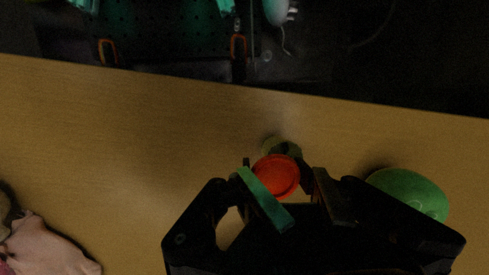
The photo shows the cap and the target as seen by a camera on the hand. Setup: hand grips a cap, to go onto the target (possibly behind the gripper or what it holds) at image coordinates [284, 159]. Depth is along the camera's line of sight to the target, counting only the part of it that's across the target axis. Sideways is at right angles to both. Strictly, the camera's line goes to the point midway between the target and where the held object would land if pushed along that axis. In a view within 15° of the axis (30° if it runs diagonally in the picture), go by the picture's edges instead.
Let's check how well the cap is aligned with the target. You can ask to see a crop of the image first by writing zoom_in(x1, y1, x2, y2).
zoom_in(220, 120, 330, 230)
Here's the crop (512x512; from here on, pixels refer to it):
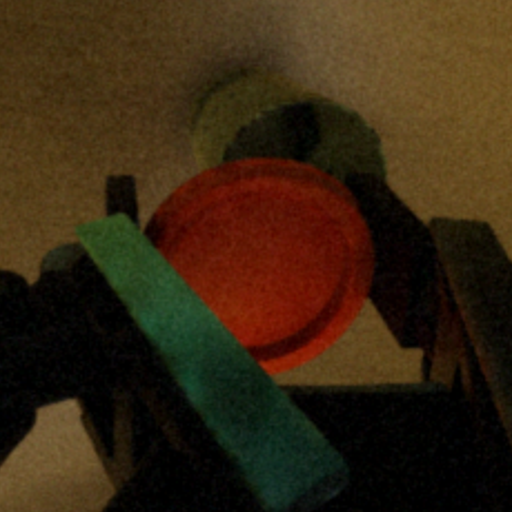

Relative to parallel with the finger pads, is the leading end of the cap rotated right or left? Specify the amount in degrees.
Left, 1 deg

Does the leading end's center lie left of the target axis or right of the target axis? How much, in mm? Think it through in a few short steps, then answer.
Leading end at [251, 262], target at [299, 184]
Gap along the axis ≈ 24.7 mm
Pushed straight on, it lands at [229, 215]
Its miss has a component of 75.8 px left
Scale that way ≈ 3.94 px/mm
Offset = 75.8 / 3.94 = 19.2 mm
Final answer: Left, 19.2 mm
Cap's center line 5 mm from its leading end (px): [257, 275]
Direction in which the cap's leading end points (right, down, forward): [-0.05, -0.31, 0.95]
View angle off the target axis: 28 deg
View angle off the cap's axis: 35 deg
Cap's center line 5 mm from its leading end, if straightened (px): [257, 274]
